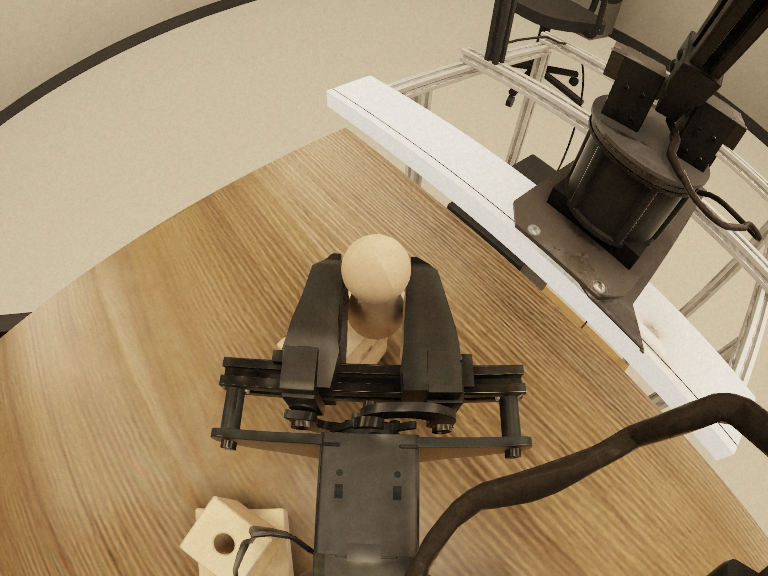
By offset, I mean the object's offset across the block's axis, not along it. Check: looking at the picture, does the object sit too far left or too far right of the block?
Too far right
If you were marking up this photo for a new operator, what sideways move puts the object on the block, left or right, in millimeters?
Left, 13.9 mm
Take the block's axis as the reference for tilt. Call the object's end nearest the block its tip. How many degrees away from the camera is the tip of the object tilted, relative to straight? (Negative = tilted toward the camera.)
15°
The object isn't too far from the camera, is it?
No, it isn't.
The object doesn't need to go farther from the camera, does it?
Yes, it does.
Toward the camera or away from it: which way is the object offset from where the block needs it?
Toward
